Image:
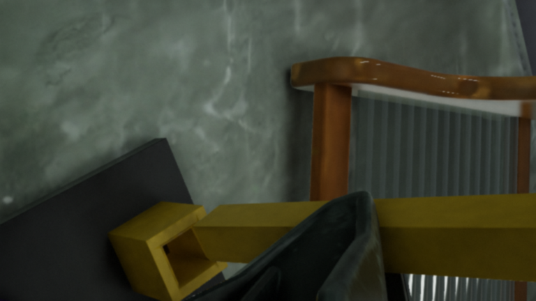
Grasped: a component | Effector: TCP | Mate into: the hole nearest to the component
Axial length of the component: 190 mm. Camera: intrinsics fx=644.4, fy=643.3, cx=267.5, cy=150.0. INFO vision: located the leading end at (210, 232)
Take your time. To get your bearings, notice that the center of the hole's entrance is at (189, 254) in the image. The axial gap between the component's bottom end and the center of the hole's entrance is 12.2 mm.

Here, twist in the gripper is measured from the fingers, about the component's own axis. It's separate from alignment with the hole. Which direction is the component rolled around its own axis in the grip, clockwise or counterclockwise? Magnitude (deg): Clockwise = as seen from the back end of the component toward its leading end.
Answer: clockwise, 5°
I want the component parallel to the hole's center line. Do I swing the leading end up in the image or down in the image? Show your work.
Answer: Leading end at (210, 232)
50 mm back along its center line: (318, 234)
If it were straight, that would be at (309, 247)
The difference has a component of 15.5 px up in the image
At about 3.53 px/mm, that's 15.5 / 3.53 = 4.4 mm
Its back end leans asin(4.4 / 50) = 5° that way, so its leading end points down in the image
So: up
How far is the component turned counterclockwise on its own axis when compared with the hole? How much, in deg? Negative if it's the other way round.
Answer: 4
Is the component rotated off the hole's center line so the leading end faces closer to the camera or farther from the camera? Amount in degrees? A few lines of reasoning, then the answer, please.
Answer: Leading end at (210, 232)
50 mm back along its center line: (318, 234)
If it were straight, that would be at (309, 247)
The difference has a component of 6.9 px farther from the camera
At about 2.55 px/mm, that's 6.9 / 2.55 = 2.7 mm
Its back end leans asin(2.7 / 50) = 3° that way, so its leading end points closer to the camera
So: closer, 3°
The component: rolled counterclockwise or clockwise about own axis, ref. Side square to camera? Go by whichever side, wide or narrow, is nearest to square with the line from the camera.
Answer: counterclockwise
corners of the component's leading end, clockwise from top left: (189, 227), (214, 206), (230, 237), (205, 259)
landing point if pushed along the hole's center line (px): (191, 229)
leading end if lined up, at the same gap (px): (208, 258)
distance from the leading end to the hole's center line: 8.8 mm
